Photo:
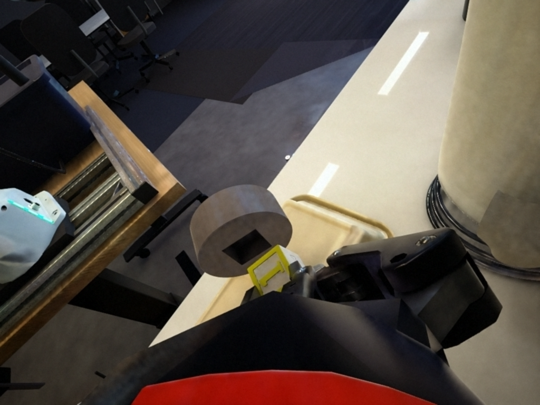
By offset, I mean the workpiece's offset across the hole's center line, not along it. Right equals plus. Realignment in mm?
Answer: -13.6 mm

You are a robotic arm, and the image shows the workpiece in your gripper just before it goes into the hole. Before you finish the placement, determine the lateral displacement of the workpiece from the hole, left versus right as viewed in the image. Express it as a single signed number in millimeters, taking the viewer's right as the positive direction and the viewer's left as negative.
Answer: +13.6 mm

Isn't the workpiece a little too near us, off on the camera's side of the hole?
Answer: Yes

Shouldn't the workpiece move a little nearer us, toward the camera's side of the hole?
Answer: No

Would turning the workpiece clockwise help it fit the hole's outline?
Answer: Yes.

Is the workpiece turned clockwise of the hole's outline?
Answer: No.

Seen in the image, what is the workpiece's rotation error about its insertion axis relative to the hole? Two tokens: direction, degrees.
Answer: anticlockwise 11

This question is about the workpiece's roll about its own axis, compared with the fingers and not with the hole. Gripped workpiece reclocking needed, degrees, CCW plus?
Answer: -14°
